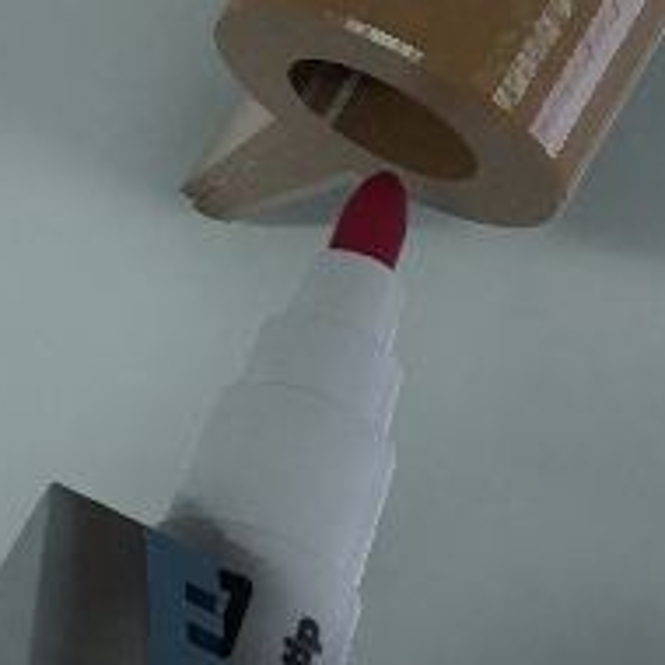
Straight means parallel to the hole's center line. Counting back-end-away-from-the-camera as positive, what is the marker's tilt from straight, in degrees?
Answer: -13.6 degrees
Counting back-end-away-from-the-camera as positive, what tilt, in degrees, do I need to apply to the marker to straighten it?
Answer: 13.6 degrees
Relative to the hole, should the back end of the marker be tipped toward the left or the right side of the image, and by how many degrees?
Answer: Toward the left side, 9.8 degrees
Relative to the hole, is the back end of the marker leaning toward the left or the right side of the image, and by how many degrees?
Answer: Toward the right side, 9.8 degrees
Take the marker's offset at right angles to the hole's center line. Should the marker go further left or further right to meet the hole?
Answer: left
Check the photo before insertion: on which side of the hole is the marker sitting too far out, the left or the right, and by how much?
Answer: The right, 2.1 mm
